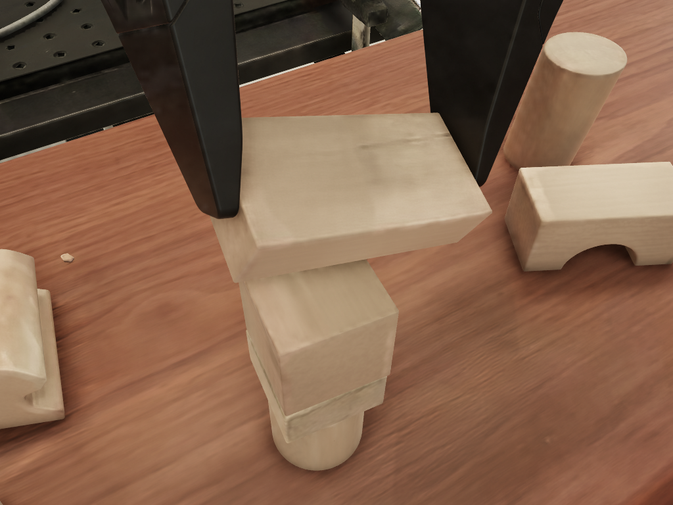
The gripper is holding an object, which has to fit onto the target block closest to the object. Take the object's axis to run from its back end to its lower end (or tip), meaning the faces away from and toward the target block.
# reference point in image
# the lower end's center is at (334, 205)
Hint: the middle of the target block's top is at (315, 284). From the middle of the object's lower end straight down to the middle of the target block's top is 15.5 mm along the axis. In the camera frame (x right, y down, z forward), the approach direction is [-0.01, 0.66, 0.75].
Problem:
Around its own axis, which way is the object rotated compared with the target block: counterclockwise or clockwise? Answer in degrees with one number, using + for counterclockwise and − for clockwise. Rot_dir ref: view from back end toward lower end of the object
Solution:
+1
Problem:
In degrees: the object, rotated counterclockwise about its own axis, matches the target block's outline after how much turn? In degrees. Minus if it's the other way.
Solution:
-1
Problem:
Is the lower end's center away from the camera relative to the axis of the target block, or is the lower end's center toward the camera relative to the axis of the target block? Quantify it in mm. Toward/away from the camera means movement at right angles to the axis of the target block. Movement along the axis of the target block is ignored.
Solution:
away, 10.5 mm
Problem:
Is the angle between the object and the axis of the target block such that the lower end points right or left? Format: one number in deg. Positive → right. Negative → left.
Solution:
-24
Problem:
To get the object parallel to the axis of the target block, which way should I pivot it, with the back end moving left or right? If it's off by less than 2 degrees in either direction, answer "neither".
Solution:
left
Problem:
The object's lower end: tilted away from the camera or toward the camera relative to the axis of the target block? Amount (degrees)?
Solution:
away, 9 degrees
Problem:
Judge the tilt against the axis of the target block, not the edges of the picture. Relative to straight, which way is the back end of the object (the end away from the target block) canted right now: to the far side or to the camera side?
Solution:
Camera side
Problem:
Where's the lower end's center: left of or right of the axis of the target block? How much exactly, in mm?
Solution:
right, 4.3 mm
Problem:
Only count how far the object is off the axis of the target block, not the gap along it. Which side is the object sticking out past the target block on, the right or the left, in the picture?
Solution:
right
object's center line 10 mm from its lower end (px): (353, 180)
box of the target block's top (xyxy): [232, 223, 402, 357]
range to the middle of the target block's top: 14.8 cm
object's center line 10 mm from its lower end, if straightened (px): (334, 172)
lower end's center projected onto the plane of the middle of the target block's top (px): (333, 250)
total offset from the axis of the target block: 11.4 mm
